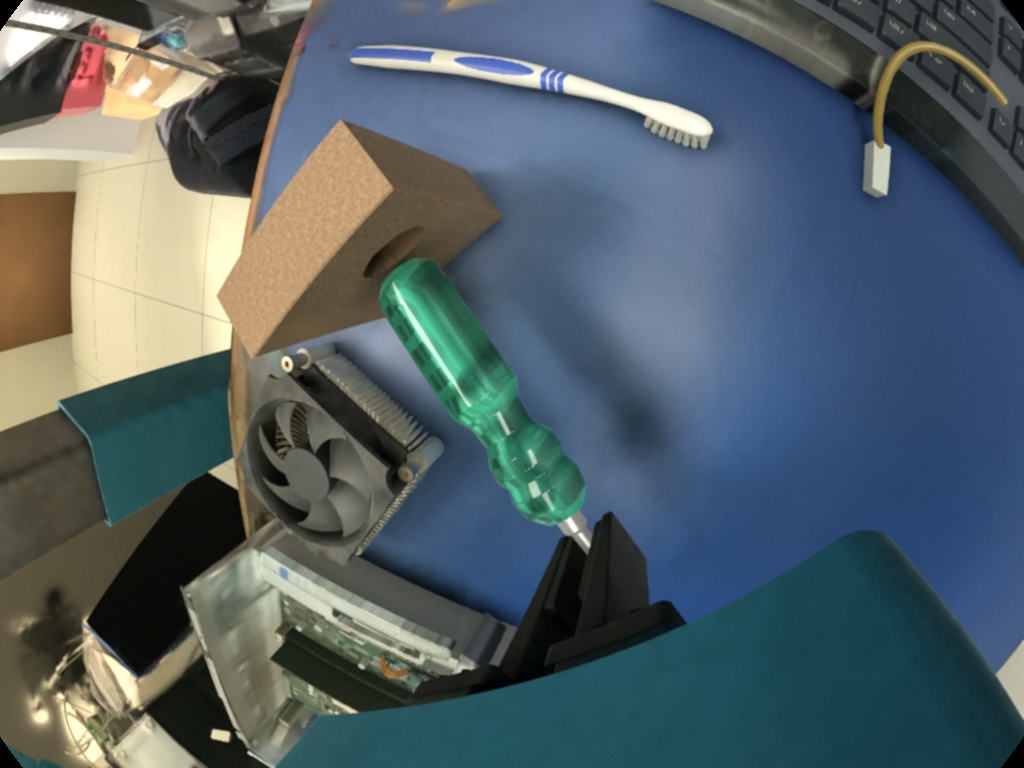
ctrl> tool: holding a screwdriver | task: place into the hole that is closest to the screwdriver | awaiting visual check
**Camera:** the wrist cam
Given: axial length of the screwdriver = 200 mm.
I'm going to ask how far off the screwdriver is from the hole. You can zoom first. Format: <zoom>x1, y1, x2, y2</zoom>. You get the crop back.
<zoom>300, 170, 650, 520</zoom>
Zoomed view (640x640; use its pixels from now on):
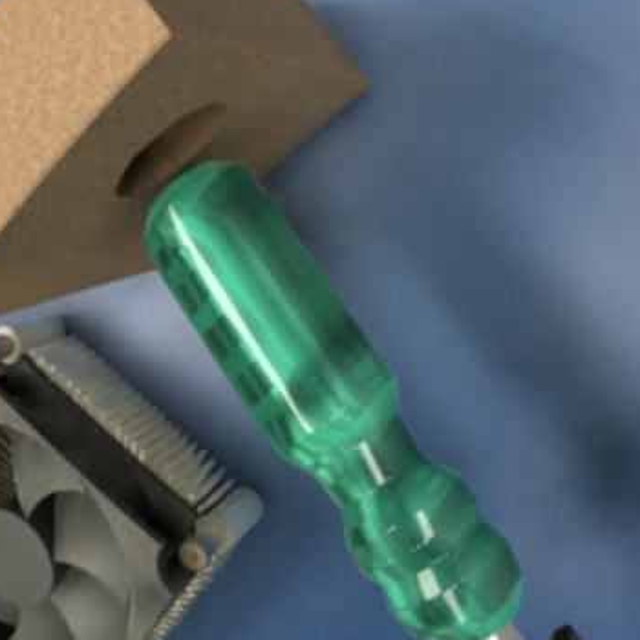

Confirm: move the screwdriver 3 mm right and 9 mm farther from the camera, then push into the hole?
Not yet. That move goes the wrong way. Swing the screwdriver's tail end 4° farther from the camera, pivoting on its leading end. Move the screwdriver 3 mm right and 9 mm closer to the camera. Then push it straight in.

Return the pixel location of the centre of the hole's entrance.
(171, 150)

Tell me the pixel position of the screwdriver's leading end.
(183, 191)

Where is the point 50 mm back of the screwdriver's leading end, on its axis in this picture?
(339, 411)

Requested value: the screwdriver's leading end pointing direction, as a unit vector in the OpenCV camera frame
[-0.58, -0.81, 0.01]

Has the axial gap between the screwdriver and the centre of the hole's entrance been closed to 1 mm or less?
No

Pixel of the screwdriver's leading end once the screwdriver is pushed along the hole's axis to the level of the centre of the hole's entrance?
(169, 172)
